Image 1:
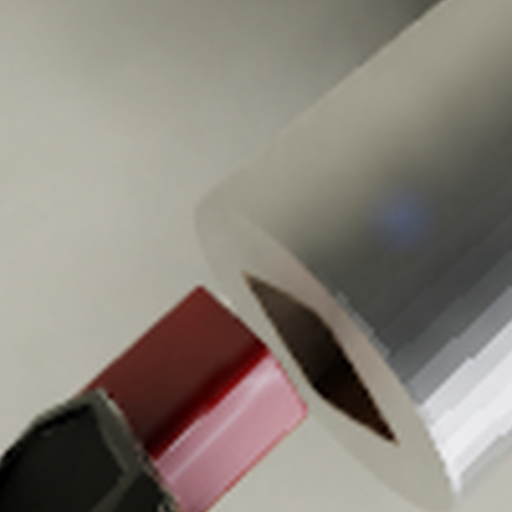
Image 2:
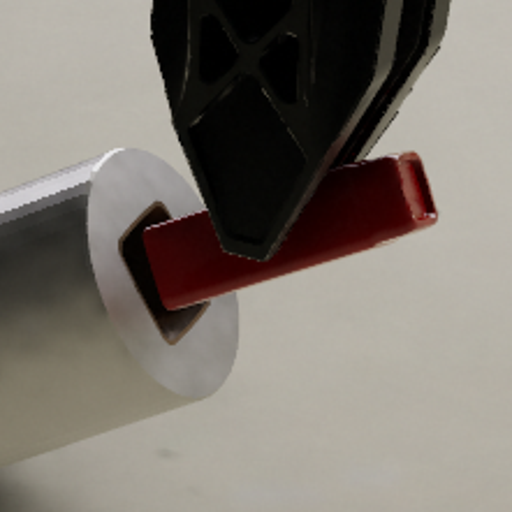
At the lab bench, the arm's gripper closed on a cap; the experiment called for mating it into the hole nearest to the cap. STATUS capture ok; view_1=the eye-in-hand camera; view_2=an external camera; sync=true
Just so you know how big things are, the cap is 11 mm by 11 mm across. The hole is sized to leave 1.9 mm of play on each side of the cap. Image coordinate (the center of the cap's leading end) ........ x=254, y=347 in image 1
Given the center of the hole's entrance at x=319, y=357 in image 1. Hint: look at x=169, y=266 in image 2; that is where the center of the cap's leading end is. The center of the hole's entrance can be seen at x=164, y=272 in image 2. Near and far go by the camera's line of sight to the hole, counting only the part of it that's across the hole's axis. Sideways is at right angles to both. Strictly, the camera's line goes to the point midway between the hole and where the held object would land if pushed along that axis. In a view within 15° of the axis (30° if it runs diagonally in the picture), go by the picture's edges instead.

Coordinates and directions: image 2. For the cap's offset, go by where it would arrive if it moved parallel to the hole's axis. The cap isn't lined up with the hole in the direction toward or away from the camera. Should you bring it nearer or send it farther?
Farther

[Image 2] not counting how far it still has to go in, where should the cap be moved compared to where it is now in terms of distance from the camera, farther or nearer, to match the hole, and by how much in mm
farther, 6 mm

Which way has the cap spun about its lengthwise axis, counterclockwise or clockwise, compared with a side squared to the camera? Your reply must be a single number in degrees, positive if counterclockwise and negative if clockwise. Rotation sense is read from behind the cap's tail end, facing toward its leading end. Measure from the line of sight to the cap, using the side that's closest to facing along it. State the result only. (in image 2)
-1

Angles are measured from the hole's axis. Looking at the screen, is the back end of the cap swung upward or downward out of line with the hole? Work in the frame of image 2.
downward

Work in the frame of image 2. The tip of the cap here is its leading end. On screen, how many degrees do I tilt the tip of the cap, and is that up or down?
2°, down

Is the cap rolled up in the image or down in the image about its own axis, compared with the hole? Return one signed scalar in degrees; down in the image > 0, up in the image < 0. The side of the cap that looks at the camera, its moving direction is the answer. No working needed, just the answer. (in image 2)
-18

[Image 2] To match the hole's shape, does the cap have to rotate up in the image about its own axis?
no

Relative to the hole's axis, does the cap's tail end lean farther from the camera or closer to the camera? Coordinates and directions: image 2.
farther

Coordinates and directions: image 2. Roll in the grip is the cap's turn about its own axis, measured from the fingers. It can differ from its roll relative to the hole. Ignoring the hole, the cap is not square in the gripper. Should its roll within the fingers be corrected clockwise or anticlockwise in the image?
Anticlockwise

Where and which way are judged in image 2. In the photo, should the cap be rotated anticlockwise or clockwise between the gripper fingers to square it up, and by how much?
It should be rotated 9° anticlockwise between the fingers.
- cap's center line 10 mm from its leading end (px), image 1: x=160, y=434
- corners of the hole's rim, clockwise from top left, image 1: x=239, y=269, x=321, y=314, x=402, y=448, x=316, y=396
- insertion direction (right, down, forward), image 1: [0.72, -0.54, 0.43]
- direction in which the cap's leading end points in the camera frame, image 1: [0.72, -0.60, 0.35]
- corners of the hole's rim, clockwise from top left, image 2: x=160, y=199, x=211, y=298, x=169, y=346, x=116, y=245
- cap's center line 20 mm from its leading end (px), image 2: x=309, y=222
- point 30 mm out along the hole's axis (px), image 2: x=361, y=202
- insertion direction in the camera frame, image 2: [-0.83, 0.28, 0.48]
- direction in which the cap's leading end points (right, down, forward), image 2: [-0.88, 0.26, 0.40]
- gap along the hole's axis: 5 mm
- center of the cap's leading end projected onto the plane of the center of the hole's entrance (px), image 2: x=138, y=277
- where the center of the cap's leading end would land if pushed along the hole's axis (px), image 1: x=298, y=309

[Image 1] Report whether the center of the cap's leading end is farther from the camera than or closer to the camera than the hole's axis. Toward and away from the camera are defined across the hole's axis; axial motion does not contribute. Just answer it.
closer

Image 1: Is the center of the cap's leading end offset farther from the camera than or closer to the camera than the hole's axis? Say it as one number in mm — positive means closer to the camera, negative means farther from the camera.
5
